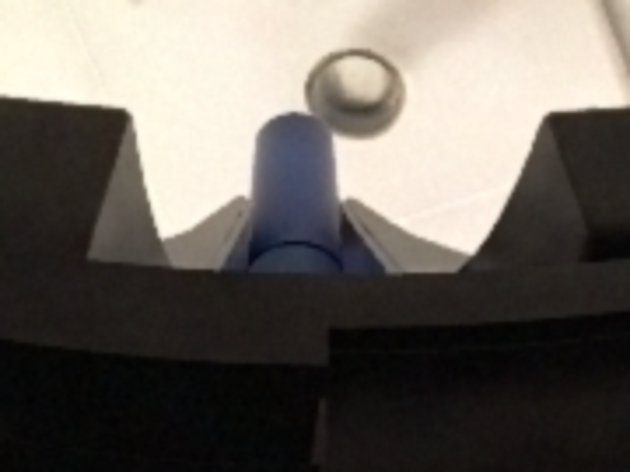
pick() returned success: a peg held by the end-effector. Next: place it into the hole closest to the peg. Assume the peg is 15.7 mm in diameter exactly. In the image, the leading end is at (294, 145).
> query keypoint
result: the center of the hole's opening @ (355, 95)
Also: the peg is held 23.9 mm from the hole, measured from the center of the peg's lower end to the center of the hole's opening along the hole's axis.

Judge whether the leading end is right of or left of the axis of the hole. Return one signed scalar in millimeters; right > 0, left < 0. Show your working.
Leading end at (294, 145), hole at (355, 95)
Gap along the axis ≈ 23.9 mm
Pushed straight in, it lands at (313, 100)
Its miss has a component of 38.9 px left
Scale that way ≈ 4.57 px/mm
Offset = 38.9 / 4.57 = 8.5 mm
So: -8.5
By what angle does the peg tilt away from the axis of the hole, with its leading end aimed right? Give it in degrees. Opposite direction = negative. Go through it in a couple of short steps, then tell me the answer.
Leading end at (294, 145)
30 mm back along its center line: (294, 222)
If it were straight, that would be at (263, 219)
The difference has a component of 30.1 px right
At about 5.95 px/mm, that's 30.1 / 5.95 = 5.1 mm
Its tail end leans asin(5.1 / 30) = 10° that way, so its leading end points left
So: -10
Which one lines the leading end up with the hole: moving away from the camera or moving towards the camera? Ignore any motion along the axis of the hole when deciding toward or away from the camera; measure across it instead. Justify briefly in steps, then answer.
Leading end at (294, 145), hole at (355, 95)
Gap along the axis ≈ 23.9 mm
Pushed straight in, it lands at (313, 100)
Its miss has a component of 17.2 px away from the camera
Scale that way ≈ 4.08 px/mm
Offset = 17.2 / 4.08 = 4.2 mm
So: Towards
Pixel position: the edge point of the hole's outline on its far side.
(343, 131)
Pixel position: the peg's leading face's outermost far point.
(283, 178)
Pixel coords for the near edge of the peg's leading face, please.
(305, 112)
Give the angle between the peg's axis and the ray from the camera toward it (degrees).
27°
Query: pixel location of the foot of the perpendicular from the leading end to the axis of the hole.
(341, 141)
